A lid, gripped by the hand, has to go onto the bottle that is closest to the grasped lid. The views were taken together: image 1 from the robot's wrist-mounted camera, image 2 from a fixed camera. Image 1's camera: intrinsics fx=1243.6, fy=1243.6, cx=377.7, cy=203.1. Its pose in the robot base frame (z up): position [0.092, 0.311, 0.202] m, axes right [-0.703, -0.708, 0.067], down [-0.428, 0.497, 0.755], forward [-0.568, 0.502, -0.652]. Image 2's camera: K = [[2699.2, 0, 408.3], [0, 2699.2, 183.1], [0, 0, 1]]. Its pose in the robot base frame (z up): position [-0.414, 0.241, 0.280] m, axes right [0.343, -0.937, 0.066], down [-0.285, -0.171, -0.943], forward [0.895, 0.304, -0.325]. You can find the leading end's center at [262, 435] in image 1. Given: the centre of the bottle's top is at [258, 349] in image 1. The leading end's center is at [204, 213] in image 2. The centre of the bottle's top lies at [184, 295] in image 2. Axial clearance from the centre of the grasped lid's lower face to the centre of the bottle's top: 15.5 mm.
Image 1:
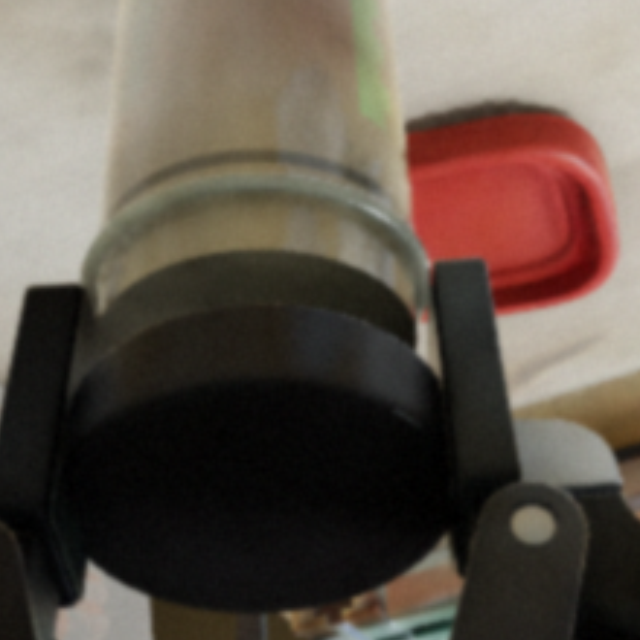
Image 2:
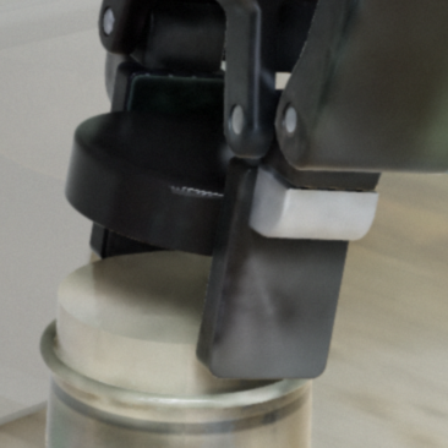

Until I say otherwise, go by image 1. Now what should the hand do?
Tilt the lid's back end 8 deg further from the camera, pivoting on its leading end. Shift the lid 2.9 mm further from the camera. Then push it straight on.

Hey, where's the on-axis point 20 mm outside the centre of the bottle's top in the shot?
[259, 477]

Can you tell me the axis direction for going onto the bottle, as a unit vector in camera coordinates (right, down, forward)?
[-0.07, -0.75, 0.65]

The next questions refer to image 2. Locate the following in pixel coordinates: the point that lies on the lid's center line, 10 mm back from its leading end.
[214, 159]

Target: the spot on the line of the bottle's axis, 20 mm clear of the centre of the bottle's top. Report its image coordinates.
[189, 189]

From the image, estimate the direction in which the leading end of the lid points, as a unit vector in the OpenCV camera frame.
[-0.19, 0.95, 0.26]

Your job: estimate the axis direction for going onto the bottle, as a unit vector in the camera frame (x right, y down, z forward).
[-0.07, 0.94, 0.33]

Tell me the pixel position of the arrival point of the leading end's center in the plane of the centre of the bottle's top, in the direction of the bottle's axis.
[201, 295]

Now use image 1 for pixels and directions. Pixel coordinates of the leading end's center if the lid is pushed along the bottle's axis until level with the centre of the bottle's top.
[261, 337]

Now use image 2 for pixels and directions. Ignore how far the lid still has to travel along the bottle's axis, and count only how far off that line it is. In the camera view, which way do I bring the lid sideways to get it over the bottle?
To the left

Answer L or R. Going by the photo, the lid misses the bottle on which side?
R

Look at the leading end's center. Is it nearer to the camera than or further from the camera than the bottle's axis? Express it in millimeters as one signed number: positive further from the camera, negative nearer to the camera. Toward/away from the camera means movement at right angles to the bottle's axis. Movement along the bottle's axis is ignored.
0.5
